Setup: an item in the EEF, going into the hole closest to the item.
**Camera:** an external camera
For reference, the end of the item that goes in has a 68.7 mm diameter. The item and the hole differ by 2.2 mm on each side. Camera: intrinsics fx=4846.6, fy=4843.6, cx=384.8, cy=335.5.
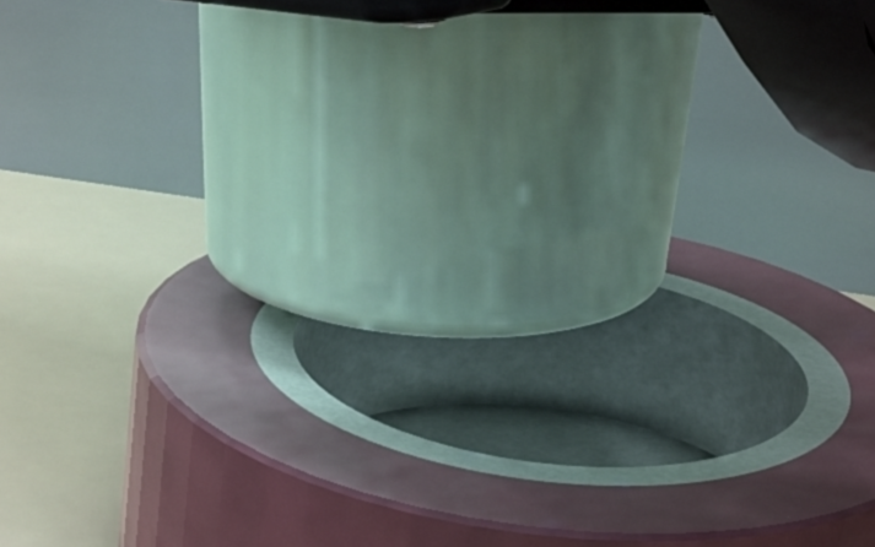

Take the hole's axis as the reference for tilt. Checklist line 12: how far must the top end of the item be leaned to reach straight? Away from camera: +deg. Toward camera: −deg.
-3.2°
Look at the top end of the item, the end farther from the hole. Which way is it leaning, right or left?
Left
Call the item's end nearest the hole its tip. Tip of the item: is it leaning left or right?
Right.
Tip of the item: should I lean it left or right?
Left.
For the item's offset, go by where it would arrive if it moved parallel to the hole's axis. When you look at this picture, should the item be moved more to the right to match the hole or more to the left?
right
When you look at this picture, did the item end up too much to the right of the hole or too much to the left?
left
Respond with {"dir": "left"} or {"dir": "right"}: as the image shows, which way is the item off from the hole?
{"dir": "left"}
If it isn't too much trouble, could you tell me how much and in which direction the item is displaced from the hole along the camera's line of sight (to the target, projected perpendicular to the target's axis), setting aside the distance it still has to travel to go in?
13 mm away from the camera
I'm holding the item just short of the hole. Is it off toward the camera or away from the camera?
It's off away from the camera.
